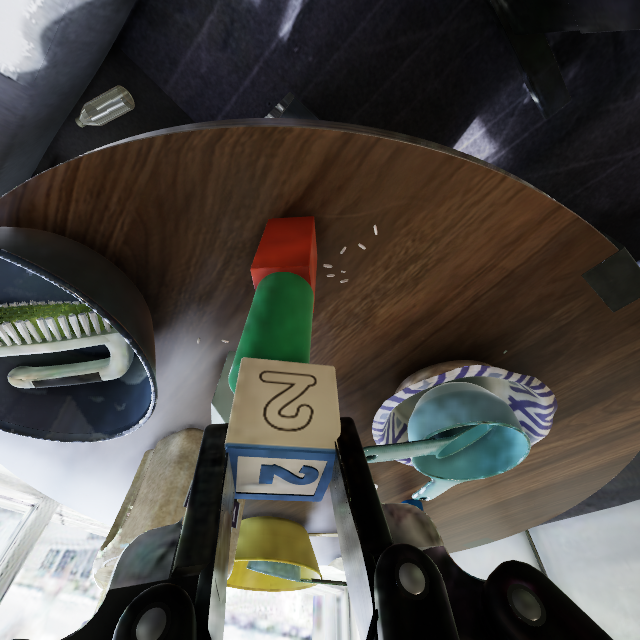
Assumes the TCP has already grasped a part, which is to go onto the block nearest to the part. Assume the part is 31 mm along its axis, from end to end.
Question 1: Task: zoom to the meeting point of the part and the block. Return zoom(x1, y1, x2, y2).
zoom(190, 300, 410, 520)
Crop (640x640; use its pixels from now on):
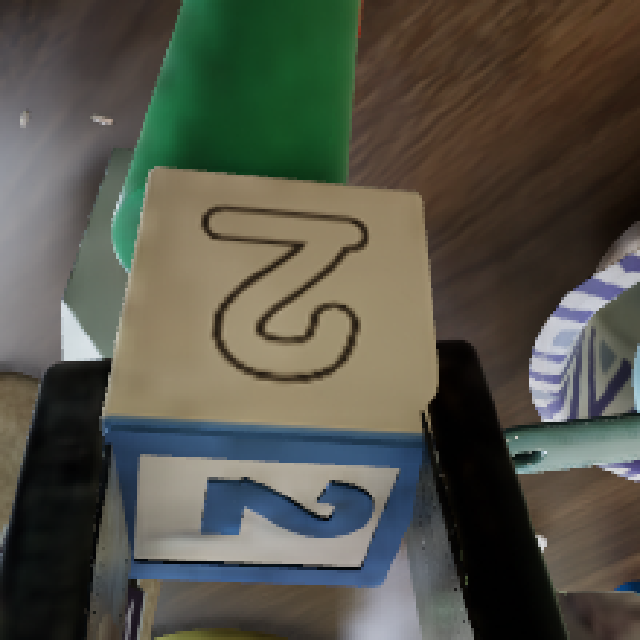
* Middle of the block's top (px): [226, 255]
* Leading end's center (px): [273, 261]
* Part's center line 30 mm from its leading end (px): [260, 507]
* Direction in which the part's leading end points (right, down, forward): [-0.04, -0.64, 0.77]
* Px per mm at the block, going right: 8.1
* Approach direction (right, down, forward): [0.03, -0.63, 0.77]
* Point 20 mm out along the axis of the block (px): [198, 400]
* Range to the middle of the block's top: 12.4 cm
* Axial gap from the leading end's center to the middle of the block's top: 2.4 mm
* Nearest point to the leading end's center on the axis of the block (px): [223, 270]
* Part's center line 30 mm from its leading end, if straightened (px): [239, 506]
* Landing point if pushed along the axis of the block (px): [275, 245]

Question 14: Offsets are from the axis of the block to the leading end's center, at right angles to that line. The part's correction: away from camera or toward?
Away from the camera.

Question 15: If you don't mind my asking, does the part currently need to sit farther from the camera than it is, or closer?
farther

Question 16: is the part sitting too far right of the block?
yes

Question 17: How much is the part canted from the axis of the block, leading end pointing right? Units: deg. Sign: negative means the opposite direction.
-4

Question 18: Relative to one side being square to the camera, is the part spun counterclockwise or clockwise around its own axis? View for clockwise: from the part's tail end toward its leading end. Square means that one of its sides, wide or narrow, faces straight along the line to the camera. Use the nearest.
Clockwise

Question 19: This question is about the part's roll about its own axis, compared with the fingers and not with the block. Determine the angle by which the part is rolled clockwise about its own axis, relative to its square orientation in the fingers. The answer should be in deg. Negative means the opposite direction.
+6
